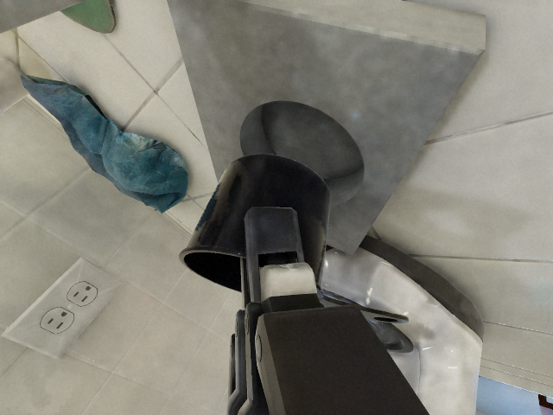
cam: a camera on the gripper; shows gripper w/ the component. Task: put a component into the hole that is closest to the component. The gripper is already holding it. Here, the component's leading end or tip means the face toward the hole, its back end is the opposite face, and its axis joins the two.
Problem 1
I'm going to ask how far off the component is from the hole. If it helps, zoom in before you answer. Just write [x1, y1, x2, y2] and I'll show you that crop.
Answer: [200, 40, 440, 280]
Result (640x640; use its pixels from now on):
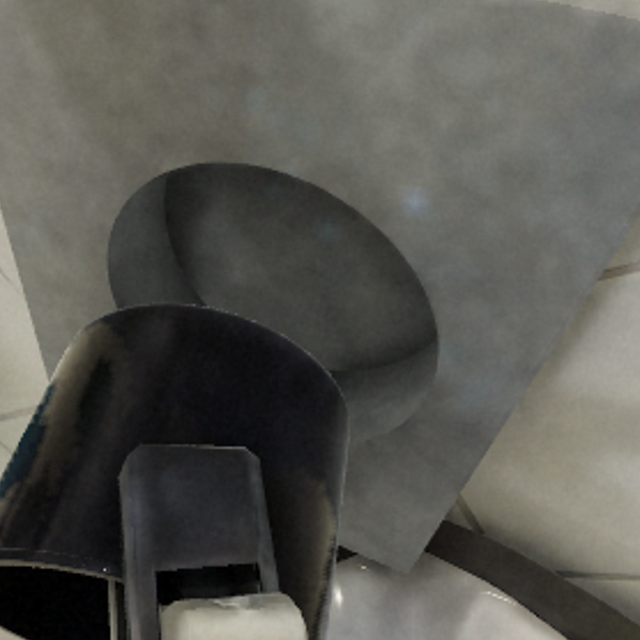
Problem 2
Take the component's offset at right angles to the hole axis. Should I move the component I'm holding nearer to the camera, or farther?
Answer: I should move it nearer.
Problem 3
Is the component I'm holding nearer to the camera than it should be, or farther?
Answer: It's farther than it should be.
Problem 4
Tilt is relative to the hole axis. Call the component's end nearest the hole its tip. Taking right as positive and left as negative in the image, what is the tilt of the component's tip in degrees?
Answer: -13°
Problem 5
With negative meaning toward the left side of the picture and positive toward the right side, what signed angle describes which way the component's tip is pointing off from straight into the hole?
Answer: -13°
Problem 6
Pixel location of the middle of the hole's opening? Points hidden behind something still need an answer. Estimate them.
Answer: (259, 328)
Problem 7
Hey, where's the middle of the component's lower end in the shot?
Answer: (206, 399)
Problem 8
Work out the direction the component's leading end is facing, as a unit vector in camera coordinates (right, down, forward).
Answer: [0.24, -0.83, 0.50]
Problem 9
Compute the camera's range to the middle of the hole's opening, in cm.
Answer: 15.2 cm
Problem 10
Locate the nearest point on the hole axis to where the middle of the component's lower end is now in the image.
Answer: (243, 354)
